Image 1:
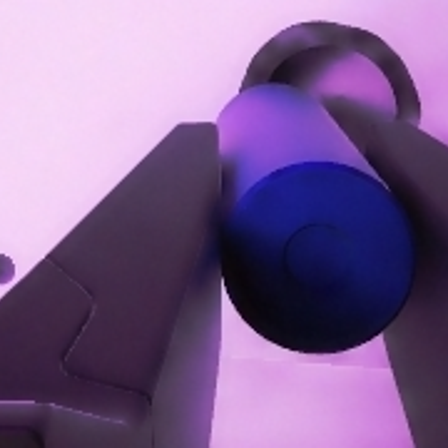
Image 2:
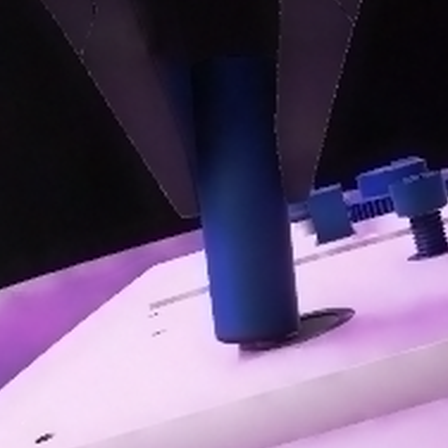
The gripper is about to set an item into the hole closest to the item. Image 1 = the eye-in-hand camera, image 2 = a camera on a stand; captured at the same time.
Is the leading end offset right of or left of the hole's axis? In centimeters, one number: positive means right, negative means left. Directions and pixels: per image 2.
-0.7

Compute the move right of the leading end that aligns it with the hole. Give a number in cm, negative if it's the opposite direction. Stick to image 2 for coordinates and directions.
0.7

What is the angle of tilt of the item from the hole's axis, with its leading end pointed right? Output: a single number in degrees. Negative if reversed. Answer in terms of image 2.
-11

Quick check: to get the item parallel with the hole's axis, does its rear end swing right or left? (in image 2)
left

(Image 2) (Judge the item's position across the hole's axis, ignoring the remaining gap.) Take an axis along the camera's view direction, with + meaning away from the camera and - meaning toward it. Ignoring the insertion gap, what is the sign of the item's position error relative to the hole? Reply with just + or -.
-

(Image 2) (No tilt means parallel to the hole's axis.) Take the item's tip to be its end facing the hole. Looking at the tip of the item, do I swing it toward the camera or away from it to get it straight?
Away

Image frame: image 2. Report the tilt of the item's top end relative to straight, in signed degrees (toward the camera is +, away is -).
-2°
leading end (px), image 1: (273, 145)
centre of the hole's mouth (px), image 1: (327, 111)
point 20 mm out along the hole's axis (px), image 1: (316, 152)
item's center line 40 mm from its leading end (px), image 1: (307, 229)
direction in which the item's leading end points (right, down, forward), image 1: [0.04, -0.05, 1.00]
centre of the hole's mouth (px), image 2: (296, 328)
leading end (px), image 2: (258, 335)
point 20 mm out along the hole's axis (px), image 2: (265, 225)
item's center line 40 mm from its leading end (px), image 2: (237, 112)
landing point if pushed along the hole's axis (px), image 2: (261, 343)
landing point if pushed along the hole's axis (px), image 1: (274, 141)
